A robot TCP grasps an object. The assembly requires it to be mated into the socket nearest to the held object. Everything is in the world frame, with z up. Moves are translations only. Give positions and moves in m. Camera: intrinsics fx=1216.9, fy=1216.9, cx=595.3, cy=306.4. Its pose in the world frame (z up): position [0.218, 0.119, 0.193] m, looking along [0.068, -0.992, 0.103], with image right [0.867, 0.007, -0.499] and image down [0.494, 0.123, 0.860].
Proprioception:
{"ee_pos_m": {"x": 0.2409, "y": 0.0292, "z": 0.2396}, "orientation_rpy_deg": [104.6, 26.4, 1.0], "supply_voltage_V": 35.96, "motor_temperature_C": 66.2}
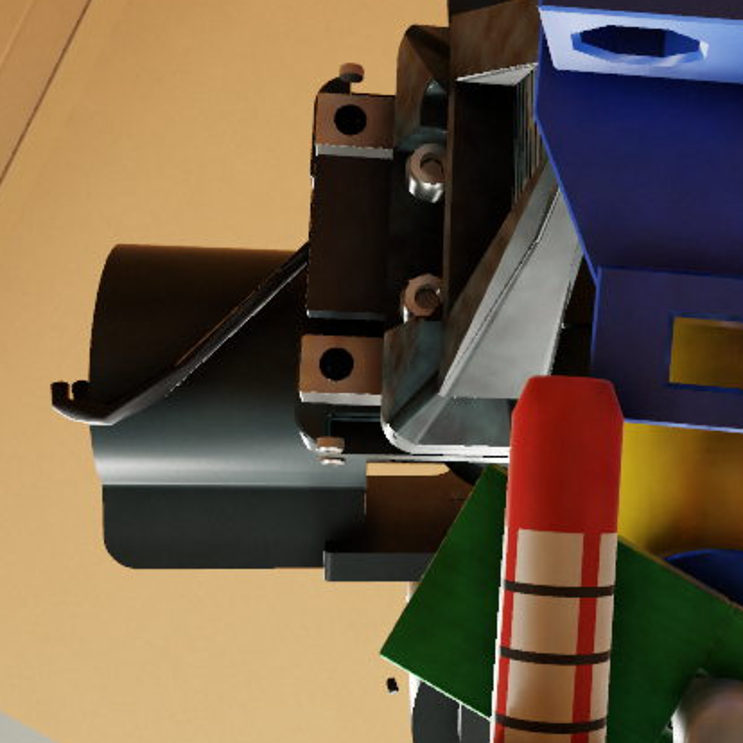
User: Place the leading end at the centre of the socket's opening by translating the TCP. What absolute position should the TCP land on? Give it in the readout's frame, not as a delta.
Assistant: {"x": 0.2324, "y": 0.0274, "z": 0.2138}

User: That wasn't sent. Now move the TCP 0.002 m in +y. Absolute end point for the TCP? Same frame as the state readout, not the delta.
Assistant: {"x": 0.2409, "y": 0.0312, "z": 0.2396}
